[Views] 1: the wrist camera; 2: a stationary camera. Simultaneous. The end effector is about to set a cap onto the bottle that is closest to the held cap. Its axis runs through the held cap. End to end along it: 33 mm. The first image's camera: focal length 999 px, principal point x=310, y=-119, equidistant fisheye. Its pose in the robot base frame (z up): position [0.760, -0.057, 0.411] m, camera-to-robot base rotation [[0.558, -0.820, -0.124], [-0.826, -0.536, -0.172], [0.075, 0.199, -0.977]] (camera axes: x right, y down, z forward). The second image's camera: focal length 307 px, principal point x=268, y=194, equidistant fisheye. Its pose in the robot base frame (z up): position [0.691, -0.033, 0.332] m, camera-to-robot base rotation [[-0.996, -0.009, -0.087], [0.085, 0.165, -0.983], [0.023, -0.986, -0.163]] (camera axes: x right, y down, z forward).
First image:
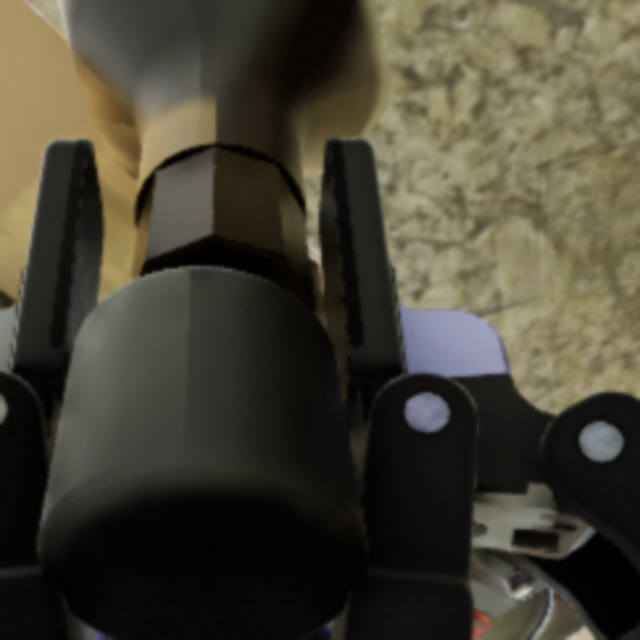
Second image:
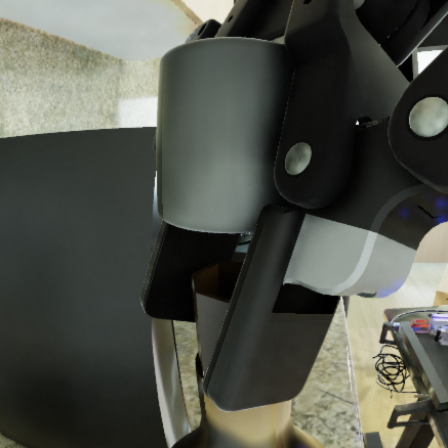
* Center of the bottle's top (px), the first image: x=219, y=312
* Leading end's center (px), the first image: x=204, y=365
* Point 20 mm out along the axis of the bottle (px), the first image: x=219, y=409
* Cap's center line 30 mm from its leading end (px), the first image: x=203, y=556
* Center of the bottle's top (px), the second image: x=243, y=278
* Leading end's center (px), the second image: x=231, y=215
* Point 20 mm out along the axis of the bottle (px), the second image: x=243, y=196
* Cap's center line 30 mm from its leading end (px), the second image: x=234, y=73
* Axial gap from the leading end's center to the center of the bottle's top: 16.4 mm
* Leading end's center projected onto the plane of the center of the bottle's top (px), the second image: x=232, y=285
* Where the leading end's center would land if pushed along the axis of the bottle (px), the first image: x=206, y=288
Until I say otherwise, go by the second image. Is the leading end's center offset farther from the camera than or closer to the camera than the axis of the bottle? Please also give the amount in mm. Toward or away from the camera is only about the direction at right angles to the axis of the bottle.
Closer, 3.6 mm
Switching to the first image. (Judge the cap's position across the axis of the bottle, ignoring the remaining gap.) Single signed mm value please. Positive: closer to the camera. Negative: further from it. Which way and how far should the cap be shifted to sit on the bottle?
-4.0
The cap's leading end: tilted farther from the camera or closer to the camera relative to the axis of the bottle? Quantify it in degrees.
0 degrees
